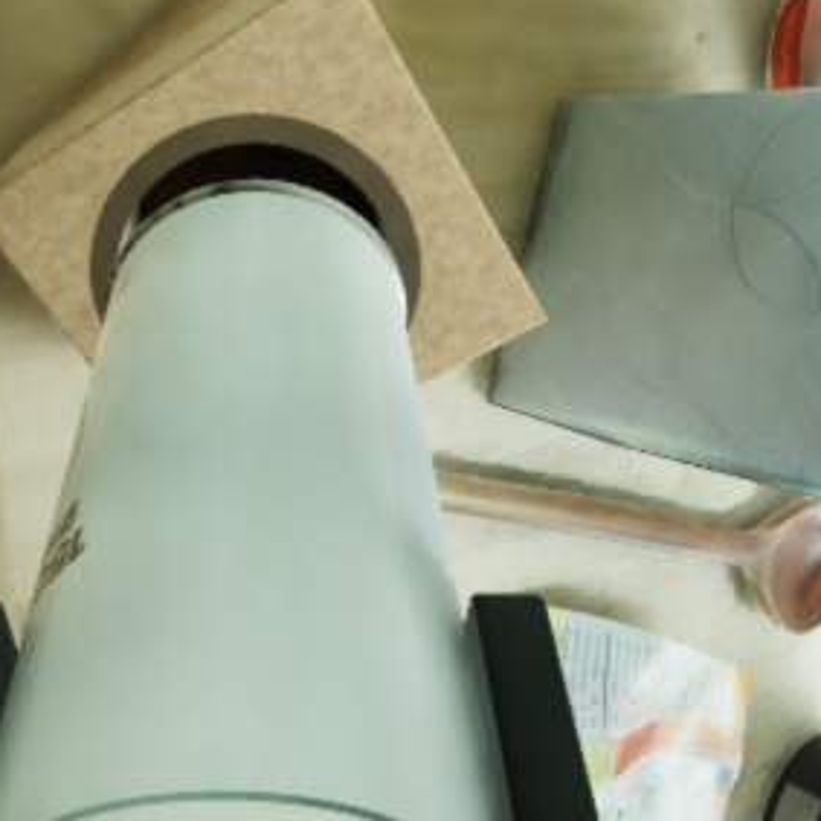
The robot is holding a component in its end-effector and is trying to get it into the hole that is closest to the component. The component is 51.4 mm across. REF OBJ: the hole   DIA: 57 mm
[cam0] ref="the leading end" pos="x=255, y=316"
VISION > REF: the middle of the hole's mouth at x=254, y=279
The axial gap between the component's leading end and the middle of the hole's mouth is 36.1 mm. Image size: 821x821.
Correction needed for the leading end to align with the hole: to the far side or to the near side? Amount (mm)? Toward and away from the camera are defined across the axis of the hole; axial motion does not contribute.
far side, 7 mm
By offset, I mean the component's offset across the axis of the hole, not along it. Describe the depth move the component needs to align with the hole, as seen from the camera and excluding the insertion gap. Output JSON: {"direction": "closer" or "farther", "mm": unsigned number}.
{"direction": "farther", "mm": 7}
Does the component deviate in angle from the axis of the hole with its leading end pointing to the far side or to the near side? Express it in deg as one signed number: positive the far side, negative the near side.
-9
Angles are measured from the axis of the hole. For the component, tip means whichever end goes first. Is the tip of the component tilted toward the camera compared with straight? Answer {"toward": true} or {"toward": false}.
{"toward": true}
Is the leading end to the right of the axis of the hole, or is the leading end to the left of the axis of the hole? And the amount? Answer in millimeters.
0 mm
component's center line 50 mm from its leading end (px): x=249, y=518
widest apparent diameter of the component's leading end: 299 px
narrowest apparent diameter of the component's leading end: 254 px
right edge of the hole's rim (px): x=392, y=287
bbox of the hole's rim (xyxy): [117, 143, 393, 401]
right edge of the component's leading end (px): x=404, y=323
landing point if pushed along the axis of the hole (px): x=258, y=247
